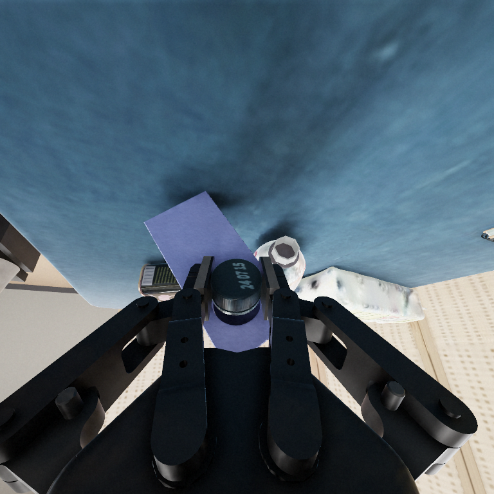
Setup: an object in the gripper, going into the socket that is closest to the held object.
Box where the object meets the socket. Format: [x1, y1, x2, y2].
[200, 230, 300, 330]
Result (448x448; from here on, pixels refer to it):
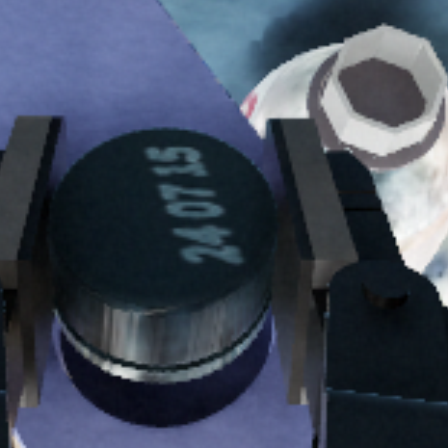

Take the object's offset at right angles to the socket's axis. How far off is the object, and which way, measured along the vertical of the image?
1.6 mm toward the top

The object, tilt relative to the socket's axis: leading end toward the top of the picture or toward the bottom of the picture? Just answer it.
down

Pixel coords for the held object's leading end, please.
(162, 282)

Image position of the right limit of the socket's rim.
(279, 309)

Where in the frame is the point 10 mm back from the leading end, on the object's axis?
(165, 241)

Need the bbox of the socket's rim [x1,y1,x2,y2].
[51, 201, 277, 426]

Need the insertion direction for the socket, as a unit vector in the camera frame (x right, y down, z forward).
[-0.03, 0.42, 0.91]

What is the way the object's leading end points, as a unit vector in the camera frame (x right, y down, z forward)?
[-0.06, 0.70, 0.71]

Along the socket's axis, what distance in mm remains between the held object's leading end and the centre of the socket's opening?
Hard to tell from nearly end-on: probably 2 to 18 mm. A side view would help.

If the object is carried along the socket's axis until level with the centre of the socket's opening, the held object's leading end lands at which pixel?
(164, 297)

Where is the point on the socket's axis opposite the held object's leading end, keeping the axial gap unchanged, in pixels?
(163, 294)
